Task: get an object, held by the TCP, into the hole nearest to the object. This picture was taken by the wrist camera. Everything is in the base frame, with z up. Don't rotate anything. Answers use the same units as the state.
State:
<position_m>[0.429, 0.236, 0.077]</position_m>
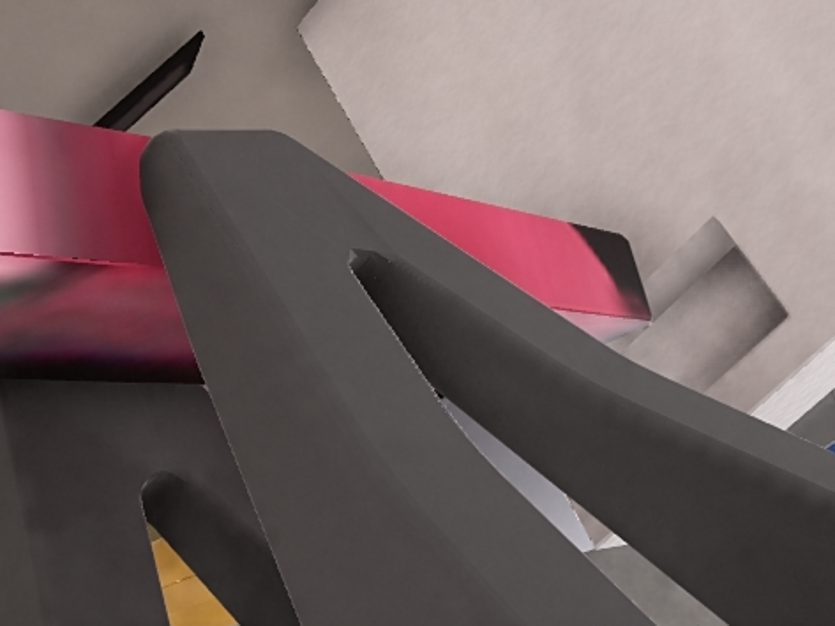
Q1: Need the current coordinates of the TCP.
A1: [0.429, 0.236, 0.077]

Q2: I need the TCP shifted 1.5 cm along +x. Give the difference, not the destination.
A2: [0.015, 0.000, 0.000]
